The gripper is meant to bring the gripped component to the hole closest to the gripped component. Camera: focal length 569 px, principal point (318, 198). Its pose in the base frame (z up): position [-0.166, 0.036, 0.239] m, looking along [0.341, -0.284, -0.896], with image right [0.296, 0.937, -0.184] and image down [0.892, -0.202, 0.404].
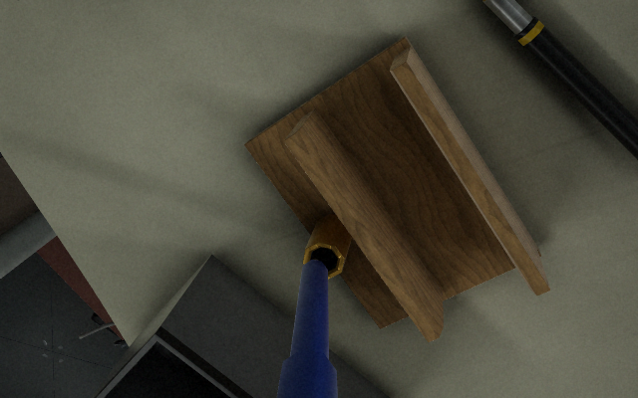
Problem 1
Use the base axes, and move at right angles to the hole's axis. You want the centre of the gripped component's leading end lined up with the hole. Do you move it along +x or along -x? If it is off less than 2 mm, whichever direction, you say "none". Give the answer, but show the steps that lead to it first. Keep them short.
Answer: Move right ≈ 3.1 mm, along [0.57, 0.82, 0.00]
Move farther from the camera ≈ -1.2 mm, along [0.82, -0.57, 0.00]
x: 3.1 × 0.57 + -1.2 × 0.82 = 0.8 mm
So: none
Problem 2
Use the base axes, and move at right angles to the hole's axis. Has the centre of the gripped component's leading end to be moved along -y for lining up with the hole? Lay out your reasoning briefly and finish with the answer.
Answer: Move right ≈ 3.1 mm, along [0.57, 0.82, 0.00]
Move farther from the camera ≈ -1.2 mm, along [0.82, -0.57, 0.00]
y: 3.1 × 0.82 + -1.2 × -0.57 = 3.2 mm
So: no
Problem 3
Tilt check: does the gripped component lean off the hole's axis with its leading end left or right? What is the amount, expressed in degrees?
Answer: left, 5 deg
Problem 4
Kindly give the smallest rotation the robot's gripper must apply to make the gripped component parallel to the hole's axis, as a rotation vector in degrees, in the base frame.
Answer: [13, 10, 0]
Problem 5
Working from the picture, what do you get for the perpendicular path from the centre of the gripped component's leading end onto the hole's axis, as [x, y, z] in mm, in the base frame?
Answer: [0.8, 3.3, 0.0]
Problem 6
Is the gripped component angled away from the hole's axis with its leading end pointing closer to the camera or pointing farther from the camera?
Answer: farther
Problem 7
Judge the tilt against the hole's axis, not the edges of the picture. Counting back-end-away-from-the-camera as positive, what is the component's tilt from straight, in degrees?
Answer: -16 degrees
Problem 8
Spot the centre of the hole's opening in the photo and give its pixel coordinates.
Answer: (323, 260)
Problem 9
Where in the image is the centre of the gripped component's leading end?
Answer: (315, 261)
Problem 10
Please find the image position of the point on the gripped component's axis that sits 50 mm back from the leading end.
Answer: (312, 305)
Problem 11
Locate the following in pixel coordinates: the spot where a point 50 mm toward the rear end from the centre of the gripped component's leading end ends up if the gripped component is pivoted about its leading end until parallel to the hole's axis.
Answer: (287, 335)
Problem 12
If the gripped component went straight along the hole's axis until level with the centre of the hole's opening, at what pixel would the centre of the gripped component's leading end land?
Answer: (315, 260)
